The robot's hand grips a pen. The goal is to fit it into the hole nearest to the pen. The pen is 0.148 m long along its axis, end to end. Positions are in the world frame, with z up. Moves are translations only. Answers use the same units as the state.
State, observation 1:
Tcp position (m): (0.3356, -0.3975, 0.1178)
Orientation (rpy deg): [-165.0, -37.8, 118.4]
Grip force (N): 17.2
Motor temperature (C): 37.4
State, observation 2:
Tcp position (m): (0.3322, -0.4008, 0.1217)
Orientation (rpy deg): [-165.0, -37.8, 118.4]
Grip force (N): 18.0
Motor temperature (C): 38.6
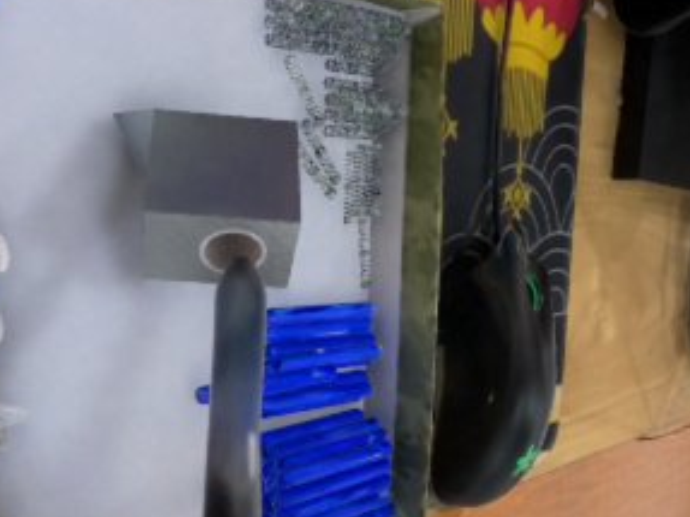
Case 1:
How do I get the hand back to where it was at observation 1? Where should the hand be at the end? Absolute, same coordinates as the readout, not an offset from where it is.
(0.3356, -0.3975, 0.1178)
